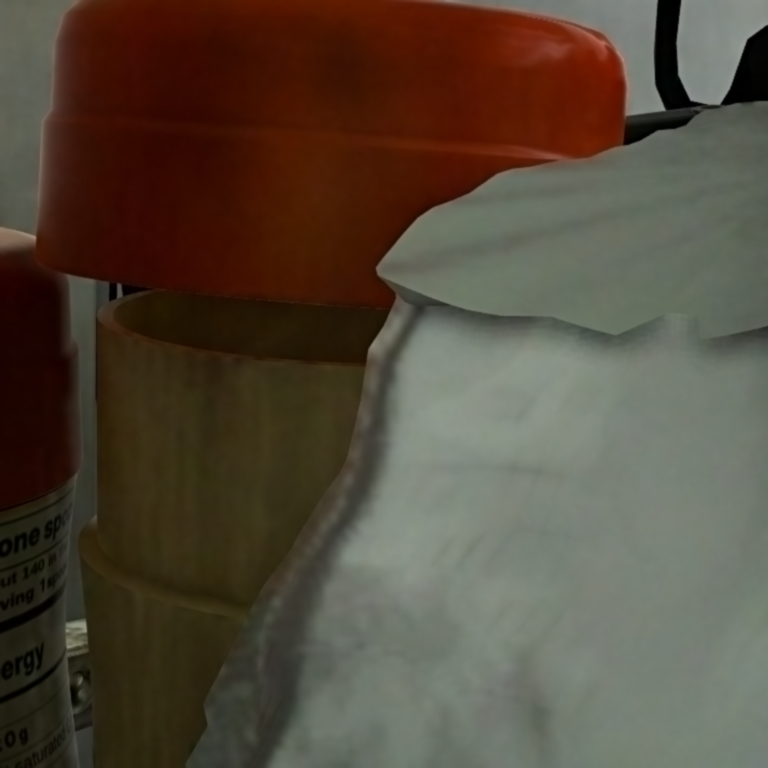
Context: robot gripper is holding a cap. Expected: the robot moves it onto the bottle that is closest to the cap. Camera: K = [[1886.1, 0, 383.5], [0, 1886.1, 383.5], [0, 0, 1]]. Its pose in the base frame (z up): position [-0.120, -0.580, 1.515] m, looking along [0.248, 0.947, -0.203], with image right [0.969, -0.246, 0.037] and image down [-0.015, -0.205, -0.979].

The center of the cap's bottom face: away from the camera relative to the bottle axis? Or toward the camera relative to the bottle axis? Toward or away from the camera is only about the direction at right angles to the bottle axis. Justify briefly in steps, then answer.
Bottom at [328, 281], bottle at [360, 316]
Gap along the axis ≈ 5.2 mm
Pushed straight on, it lands at [327, 321]
Its miss has a component of 6.1 px toward the camera
Scale that way ≈ 1.29 px/mm
Offset = 6.1 / 1.29 = 4.7 mm
So: toward

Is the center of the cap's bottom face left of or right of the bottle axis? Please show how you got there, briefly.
Bottom at [328, 281], bottle at [360, 316]
Gap along the axis ≈ 5.2 mm
Pushed straight on, it lands at [327, 321]
Its miss has a component of 33.4 px left
Scale that way ≈ 7.63 px/mm
Offset = 33.4 / 7.63 = 4.4 mm
So: left

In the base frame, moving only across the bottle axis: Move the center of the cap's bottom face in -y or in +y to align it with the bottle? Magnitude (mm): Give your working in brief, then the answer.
Move right ≈ 4.4 mm, along [0.97, -0.23, 0.00]
Move away from the camera ≈ 4.7 mm, along [0.23, 0.97, 0.00]
y: 4.4 × -0.23 + 4.7 × 0.97 = 3.5 mm
So: 3.5 mm +y

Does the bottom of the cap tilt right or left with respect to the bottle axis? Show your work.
Bottom at [328, 281]
30 mm back along its center line: [344, 46]
If it were straight, that would be at [336, 46]
The difference has a component of 8.8 px right
At about 7.9 px/mm, that's 8.8 / 7.9 = 1.1 mm
Its top leans asin(1.1 / 30) = 2° that way, so its bottom points left
So: left

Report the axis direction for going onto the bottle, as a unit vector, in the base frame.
[0.00, 0.00, -1.00]

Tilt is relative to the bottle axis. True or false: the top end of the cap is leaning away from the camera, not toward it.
True

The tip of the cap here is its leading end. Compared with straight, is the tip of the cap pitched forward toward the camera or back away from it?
The tip is pitched forward toward the camera.

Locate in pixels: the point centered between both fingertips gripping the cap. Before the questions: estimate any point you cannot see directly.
[243, 390]

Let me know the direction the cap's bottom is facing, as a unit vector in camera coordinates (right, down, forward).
[-0.07, 0.99, 0.13]

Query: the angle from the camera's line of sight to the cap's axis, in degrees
86

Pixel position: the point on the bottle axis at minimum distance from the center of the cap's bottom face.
[362, 277]
